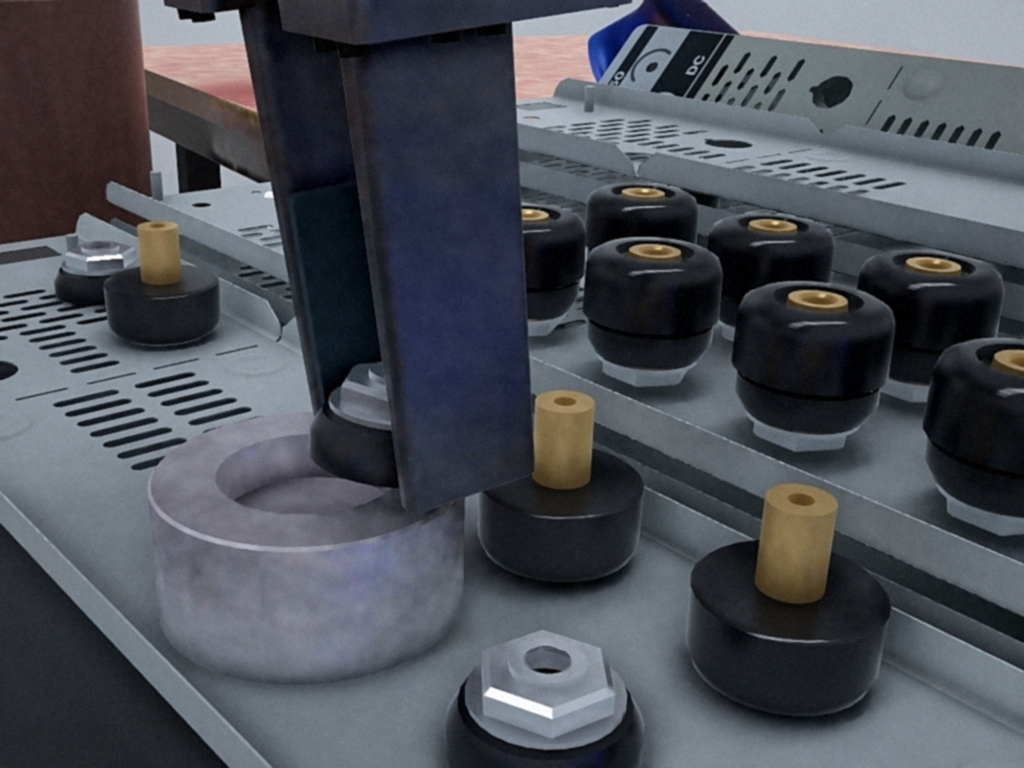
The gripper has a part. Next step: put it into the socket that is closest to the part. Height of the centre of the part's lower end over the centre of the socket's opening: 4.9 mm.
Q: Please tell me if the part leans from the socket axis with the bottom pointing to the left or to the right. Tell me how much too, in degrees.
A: Left, 5 degrees

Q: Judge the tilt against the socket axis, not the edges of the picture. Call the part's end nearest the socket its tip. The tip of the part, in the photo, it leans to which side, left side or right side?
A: left

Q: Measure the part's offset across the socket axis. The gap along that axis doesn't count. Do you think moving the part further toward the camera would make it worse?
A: Yes

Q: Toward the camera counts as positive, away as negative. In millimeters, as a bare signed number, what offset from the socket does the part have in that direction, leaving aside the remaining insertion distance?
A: 5

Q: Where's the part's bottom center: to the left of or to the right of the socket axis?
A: Right

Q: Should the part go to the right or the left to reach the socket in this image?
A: The left

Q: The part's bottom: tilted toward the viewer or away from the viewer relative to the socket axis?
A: Toward

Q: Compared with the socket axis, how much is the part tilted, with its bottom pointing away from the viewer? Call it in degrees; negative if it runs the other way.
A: -3

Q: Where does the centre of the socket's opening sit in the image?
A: (309, 471)

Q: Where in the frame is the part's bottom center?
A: (396, 454)

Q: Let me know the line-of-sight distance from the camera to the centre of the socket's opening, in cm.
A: 21.0 cm

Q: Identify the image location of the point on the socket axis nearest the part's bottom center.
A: (308, 445)

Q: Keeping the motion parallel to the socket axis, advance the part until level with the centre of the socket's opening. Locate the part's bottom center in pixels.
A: (396, 480)

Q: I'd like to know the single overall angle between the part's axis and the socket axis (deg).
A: 6 degrees
